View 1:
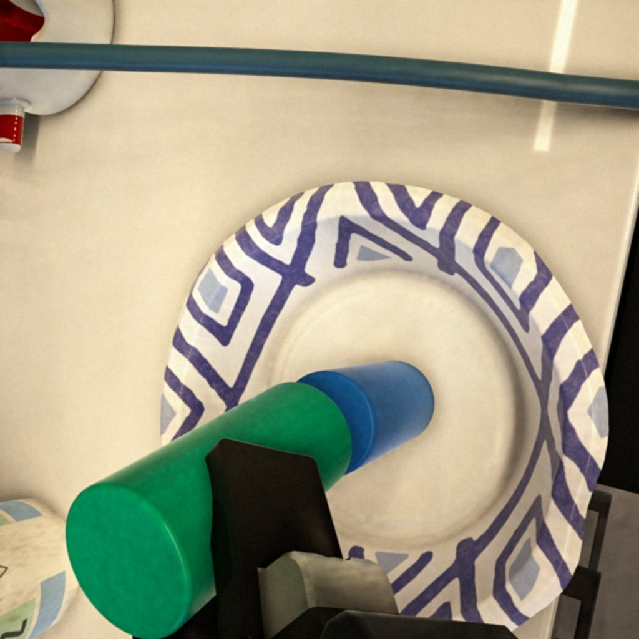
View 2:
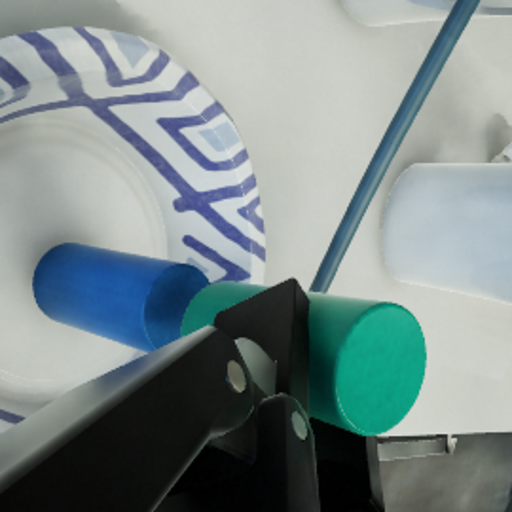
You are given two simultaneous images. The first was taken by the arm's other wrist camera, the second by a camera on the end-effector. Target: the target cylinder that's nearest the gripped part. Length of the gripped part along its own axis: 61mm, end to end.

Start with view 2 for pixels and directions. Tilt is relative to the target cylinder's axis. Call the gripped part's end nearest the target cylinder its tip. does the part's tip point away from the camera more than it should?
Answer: yes

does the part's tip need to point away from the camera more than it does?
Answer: no

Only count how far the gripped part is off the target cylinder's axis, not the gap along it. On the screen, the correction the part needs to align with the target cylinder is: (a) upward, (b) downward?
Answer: (a) upward

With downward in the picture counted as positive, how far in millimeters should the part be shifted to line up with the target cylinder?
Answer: -2 mm
